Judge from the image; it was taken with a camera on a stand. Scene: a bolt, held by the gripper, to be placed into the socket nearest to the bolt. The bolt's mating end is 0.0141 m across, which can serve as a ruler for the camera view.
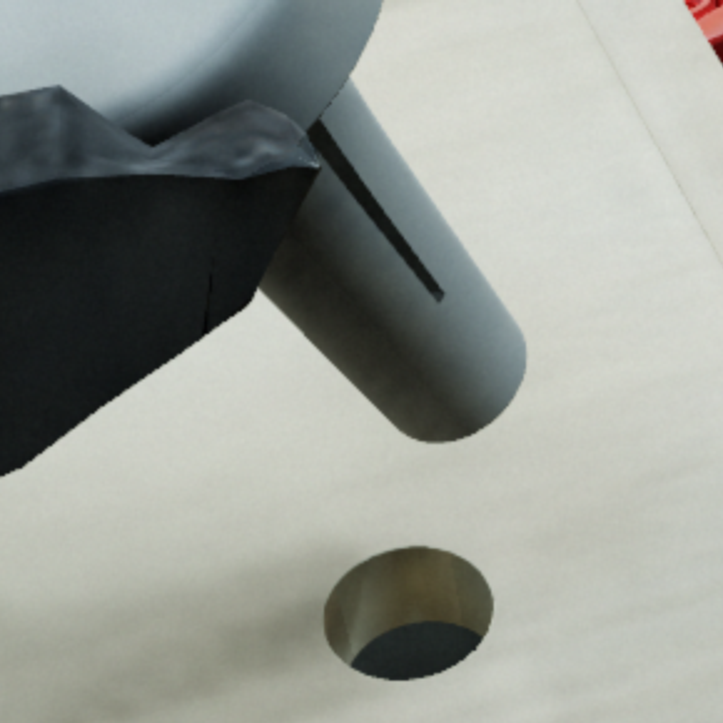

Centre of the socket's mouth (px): (408, 611)
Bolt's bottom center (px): (455, 375)
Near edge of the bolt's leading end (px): (472, 437)
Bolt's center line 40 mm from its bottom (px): (214, 84)
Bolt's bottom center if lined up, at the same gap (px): (365, 412)
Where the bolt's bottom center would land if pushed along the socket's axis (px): (488, 576)

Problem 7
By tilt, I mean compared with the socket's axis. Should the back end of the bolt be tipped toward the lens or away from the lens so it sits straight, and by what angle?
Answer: Away from the lens, 9°

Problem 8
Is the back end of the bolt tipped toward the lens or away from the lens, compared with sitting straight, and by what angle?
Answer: Toward the lens, 9°

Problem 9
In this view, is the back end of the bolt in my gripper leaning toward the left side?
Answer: Yes

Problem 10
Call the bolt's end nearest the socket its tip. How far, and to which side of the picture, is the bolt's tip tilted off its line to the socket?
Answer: 20° to the right

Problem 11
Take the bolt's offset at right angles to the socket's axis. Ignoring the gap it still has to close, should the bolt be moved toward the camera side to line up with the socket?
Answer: Yes

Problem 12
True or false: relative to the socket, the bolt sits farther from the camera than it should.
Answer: True
